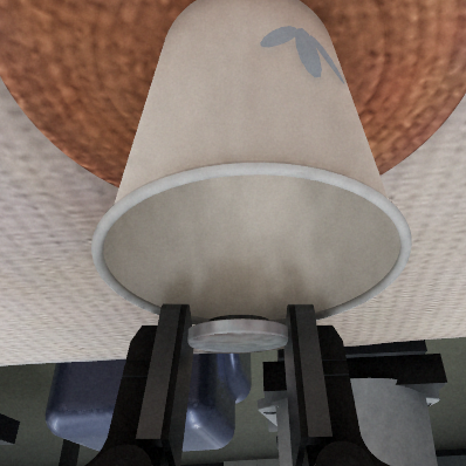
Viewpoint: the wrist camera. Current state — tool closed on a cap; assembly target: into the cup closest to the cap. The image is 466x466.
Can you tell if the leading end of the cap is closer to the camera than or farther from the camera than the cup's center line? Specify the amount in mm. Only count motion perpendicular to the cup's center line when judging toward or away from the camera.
Farther, 25 mm
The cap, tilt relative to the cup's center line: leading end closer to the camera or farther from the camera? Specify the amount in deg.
Closer, 9 degrees
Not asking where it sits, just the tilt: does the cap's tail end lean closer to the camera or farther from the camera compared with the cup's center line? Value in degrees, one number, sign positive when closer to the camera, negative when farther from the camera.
-9
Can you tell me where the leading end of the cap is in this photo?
(238, 322)
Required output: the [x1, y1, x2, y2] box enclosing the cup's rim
[102, 177, 401, 327]
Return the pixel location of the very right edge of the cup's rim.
(397, 269)
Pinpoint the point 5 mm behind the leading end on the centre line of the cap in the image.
(238, 340)
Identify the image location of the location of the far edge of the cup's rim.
(253, 327)
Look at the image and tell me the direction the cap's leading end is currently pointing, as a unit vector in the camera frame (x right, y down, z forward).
[-0.03, -0.92, 0.40]
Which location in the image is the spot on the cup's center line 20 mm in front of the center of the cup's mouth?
(256, 354)
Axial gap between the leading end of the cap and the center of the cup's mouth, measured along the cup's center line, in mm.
2 mm
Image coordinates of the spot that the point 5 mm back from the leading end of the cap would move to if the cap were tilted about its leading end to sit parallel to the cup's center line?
(238, 339)
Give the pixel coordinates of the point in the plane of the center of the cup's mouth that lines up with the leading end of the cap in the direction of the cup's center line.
(238, 314)
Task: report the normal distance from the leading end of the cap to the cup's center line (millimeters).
25 mm
